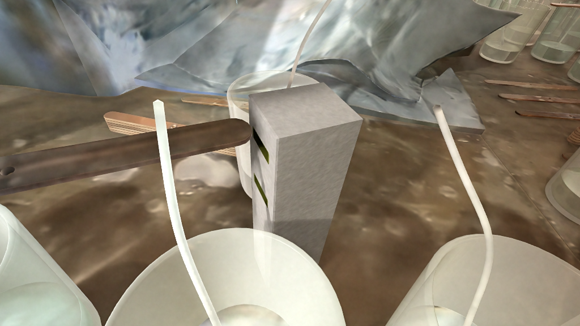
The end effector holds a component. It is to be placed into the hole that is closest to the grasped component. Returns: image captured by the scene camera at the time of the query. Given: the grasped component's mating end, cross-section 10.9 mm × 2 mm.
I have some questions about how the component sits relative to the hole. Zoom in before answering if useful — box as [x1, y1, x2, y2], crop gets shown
[90, 20, 290, 220]
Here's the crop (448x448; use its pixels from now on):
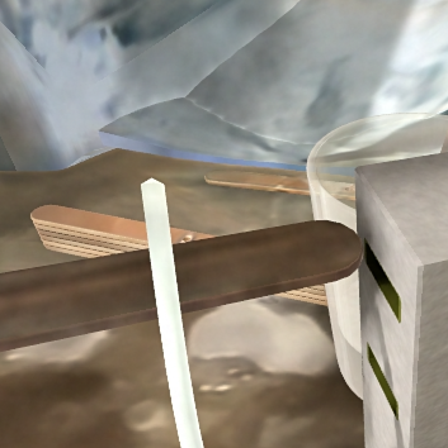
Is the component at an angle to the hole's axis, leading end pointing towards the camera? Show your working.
If it were straight, the component would be seen about 76° from end-on
It's seen about 74° from end-on
Its back end leans 76 - 74 = 2° towards the camera, so its leading end points away from the camera
So: no
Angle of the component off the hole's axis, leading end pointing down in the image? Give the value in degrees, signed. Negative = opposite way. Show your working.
Leading end at (361, 243)
30 mm back along its center line: (123, 287)
If it were straight, that would be at (125, 291)
The difference has a component of 4.6 px up in the image
At about 8.36 px/mm, that's 4.6 / 8.36 = 0.6 mm
Its back end leans asin(0.6 / 30) = 1° that way, so its leading end points down in the image
So: 1
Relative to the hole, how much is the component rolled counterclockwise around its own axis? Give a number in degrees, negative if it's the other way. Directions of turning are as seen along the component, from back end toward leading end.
-7
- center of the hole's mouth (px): (381, 279)
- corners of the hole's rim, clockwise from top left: (365, 240), (399, 297), (398, 320), (366, 263)
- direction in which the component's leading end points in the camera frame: [0.90, -0.23, 0.38]
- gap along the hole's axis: 1.4 mm
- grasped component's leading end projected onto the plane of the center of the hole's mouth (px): (370, 240)
